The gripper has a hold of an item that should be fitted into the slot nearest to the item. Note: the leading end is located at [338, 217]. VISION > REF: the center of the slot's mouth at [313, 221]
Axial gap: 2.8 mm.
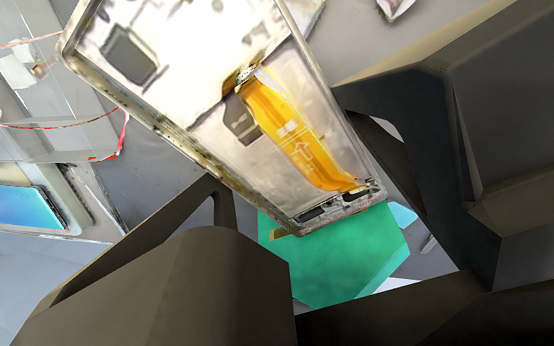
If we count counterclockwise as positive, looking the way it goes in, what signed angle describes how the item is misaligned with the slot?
5°
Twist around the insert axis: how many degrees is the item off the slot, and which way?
5°, counterclockwise
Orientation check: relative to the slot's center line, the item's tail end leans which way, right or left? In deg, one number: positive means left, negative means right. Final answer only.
5
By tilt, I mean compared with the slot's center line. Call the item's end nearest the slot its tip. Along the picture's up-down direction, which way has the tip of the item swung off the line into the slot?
Downward
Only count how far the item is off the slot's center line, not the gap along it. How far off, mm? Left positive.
-21 mm
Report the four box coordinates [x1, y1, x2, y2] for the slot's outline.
[273, 203, 360, 237]
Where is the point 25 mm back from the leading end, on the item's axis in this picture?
[322, 199]
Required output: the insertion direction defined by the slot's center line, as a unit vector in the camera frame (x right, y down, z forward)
[0.53, 0.52, 0.68]
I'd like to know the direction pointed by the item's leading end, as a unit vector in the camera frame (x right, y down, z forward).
[0.60, 0.59, 0.54]
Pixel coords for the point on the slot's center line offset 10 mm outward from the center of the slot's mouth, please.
[307, 217]
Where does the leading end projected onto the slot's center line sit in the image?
[311, 220]
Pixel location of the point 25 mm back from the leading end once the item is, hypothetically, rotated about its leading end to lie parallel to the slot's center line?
[326, 203]
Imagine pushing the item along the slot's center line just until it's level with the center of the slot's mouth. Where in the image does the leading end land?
[339, 218]
